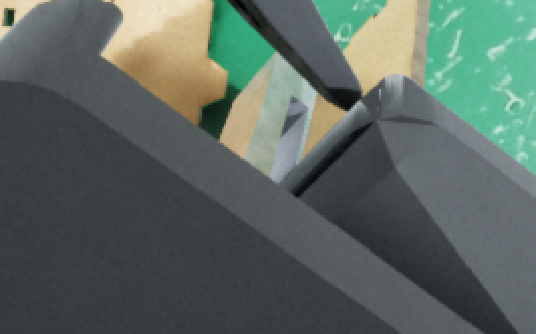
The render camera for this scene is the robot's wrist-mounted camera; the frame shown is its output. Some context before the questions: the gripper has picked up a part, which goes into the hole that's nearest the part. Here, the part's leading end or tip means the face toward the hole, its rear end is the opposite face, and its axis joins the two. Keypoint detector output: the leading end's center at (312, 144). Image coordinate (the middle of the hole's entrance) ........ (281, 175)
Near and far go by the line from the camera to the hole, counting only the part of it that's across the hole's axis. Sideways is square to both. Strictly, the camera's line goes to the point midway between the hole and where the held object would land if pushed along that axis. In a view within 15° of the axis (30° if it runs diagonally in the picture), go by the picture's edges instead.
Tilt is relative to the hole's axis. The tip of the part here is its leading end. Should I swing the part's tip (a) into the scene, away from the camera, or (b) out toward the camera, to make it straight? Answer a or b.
b
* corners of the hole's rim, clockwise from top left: (291, 94), (309, 107), (268, 284), (245, 267)
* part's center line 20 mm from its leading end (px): (380, 75)
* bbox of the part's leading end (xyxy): [284, 71, 333, 235]
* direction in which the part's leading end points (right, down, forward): [-0.61, 0.64, 0.48]
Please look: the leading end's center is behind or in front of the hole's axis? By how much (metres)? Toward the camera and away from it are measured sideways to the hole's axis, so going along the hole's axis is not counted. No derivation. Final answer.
0.007 m behind
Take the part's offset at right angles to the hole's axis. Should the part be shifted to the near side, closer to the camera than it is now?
Yes
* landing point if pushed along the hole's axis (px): (293, 163)
